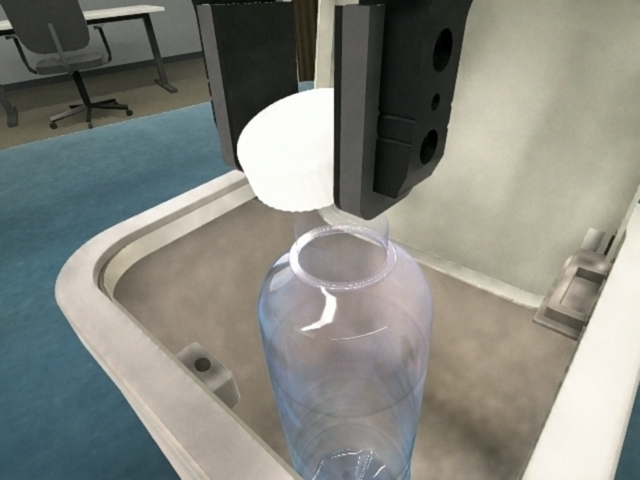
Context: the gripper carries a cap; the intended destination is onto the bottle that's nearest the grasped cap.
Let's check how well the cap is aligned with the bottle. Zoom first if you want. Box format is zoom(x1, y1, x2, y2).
zoom(110, 70, 440, 400)
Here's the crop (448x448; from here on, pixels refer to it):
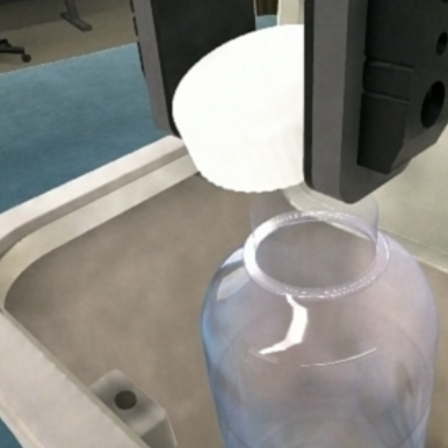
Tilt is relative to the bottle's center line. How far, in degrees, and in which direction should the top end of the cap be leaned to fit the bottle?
11.5° to the right
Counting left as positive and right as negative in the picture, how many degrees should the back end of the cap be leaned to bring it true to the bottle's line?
-11.5°
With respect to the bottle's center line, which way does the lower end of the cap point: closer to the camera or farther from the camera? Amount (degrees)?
Farther, 13.4°
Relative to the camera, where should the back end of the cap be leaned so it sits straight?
Away from the camera
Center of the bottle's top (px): [315, 247]
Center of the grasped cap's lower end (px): [277, 127]
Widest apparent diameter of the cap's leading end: 180 px
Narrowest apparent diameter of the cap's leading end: 109 px
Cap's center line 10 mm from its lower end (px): [260, 80]
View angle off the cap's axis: 53.7°
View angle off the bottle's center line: 52.7°
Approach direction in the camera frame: [0.07, 0.81, 0.58]
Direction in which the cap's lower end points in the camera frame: [0.26, 0.63, 0.73]
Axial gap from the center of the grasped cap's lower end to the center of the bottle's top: 28.1 mm
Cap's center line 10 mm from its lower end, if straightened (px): [272, 71]
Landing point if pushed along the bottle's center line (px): [287, 253]
